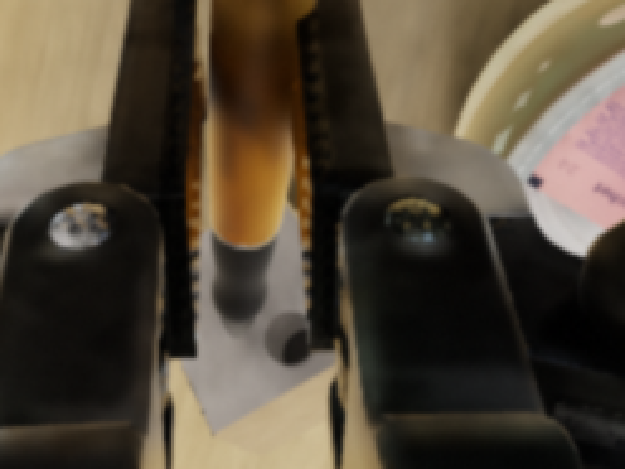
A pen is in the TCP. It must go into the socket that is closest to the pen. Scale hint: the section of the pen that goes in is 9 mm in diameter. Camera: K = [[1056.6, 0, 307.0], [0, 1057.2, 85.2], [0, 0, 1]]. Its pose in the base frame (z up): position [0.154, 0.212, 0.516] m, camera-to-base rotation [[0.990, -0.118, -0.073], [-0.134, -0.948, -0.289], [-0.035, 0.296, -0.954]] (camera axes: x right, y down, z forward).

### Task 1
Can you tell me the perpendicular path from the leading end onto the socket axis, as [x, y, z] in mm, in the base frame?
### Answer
[9.8, -0.5, 1.4]
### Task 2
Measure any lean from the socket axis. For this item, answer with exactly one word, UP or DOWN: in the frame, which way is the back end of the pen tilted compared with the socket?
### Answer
UP
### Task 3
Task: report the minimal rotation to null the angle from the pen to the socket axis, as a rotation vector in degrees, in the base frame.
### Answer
[7, -12, 11]
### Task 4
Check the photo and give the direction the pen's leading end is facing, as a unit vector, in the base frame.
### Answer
[-0.21, -0.74, -0.64]
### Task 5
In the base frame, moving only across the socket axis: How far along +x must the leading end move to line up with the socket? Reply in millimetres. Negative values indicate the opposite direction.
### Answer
10
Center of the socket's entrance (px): [290, 338]
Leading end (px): [236, 332]
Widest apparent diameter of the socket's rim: 54 px
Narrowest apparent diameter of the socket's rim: 51 px
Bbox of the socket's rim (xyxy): [264, 311, 316, 365]
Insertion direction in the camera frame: [0.19, 0.41, 0.89]
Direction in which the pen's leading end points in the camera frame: [-0.08, 0.54, 0.84]
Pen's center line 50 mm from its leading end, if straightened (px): [155, 267]
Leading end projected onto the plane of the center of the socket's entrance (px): [241, 336]
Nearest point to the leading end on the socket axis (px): [285, 333]
